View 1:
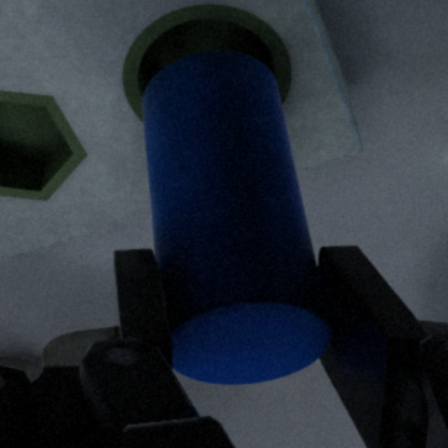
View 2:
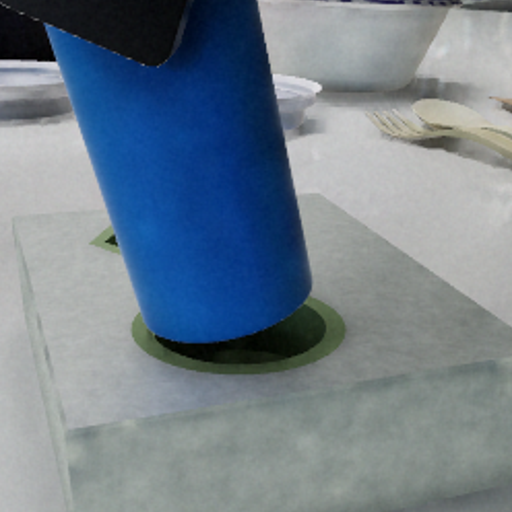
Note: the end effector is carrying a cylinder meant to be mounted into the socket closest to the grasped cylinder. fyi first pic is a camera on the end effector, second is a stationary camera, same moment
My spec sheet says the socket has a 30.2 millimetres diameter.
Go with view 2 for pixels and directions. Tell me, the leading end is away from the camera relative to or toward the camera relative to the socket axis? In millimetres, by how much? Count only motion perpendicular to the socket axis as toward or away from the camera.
toward, 0.5 mm

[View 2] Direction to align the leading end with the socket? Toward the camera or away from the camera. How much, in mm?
away, 0.5 mm

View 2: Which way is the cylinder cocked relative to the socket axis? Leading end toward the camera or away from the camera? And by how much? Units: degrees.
away, 5°

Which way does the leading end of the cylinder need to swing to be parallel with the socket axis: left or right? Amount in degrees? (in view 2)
left, 12°

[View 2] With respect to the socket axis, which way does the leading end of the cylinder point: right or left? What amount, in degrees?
right, 12°
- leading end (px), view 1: [209, 99]
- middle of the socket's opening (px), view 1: [206, 78]
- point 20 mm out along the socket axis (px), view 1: [207, 132]
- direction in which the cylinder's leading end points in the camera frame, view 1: [-0.01, -0.76, 0.65]
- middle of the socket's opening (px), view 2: [239, 324]
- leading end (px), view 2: [228, 297]
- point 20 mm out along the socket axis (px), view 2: [239, 213]
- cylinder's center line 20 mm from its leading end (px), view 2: [199, 187]
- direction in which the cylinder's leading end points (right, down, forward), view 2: [0.17, 0.83, 0.53]
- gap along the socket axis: 5.3 mm
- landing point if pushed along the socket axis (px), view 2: [228, 325]
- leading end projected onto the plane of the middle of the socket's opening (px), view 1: [209, 85]
